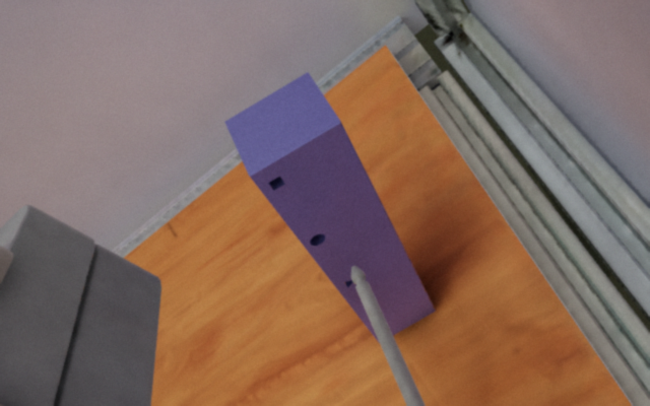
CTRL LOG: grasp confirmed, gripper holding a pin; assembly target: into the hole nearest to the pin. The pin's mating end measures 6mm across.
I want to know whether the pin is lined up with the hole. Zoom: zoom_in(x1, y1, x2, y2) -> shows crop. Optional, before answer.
zoom_in(270, 200, 410, 340)
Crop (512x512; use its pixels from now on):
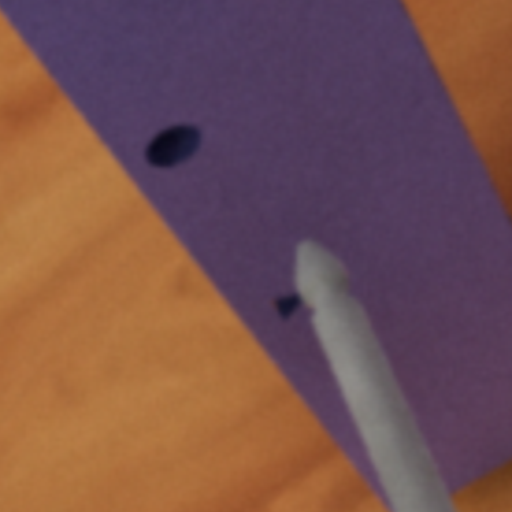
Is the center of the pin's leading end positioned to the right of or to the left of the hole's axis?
right
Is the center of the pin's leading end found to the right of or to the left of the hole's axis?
right
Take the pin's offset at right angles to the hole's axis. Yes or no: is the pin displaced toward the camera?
No
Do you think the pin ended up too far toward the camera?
No
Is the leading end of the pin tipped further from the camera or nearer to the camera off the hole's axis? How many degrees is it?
further, 8 degrees
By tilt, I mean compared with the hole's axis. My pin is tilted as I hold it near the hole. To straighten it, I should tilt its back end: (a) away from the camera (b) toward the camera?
a
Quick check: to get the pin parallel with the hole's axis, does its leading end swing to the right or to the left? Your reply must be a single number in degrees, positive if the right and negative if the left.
-3
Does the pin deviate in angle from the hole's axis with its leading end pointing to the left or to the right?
right
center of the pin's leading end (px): (306, 245)
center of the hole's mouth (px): (174, 146)
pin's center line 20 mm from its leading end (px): (360, 367)
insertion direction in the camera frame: [-0.37, -0.68, 0.64]
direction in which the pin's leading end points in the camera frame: [-0.27, -0.61, 0.74]
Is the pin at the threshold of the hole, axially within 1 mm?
no
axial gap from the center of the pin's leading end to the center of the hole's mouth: 19.1 mm
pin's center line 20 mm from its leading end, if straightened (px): (376, 374)
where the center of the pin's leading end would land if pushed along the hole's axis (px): (245, 133)
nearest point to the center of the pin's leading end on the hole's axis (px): (232, 260)
